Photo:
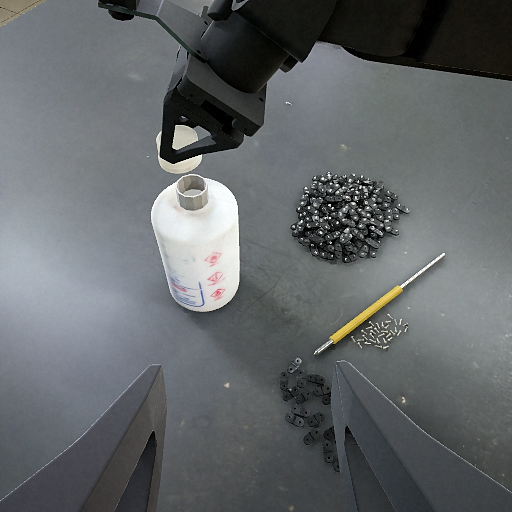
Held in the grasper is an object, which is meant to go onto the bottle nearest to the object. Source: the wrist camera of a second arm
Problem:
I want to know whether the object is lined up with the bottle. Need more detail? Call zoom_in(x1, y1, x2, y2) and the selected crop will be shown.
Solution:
zoom_in(120, 120, 240, 240)
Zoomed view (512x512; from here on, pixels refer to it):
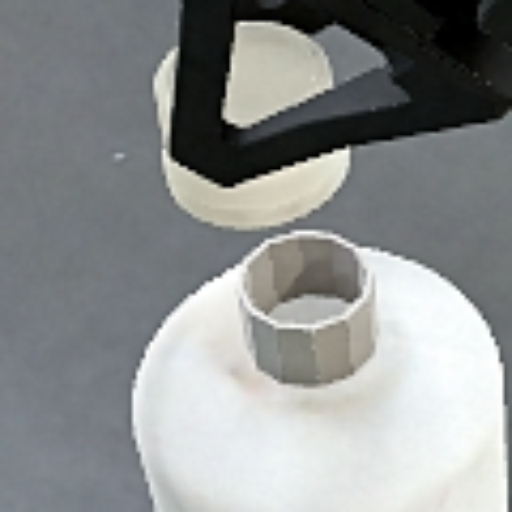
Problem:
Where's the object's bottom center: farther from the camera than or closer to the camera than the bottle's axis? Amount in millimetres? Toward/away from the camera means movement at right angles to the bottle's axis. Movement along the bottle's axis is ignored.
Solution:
Closer, 3.7 mm
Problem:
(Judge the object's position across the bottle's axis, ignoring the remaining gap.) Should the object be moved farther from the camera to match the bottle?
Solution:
Yes
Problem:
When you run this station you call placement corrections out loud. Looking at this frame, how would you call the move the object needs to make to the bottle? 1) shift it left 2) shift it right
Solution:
2
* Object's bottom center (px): (258, 167)
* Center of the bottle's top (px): (305, 279)
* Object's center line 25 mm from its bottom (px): (243, 75)
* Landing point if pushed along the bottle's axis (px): (277, 293)
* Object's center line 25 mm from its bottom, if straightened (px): (245, 76)
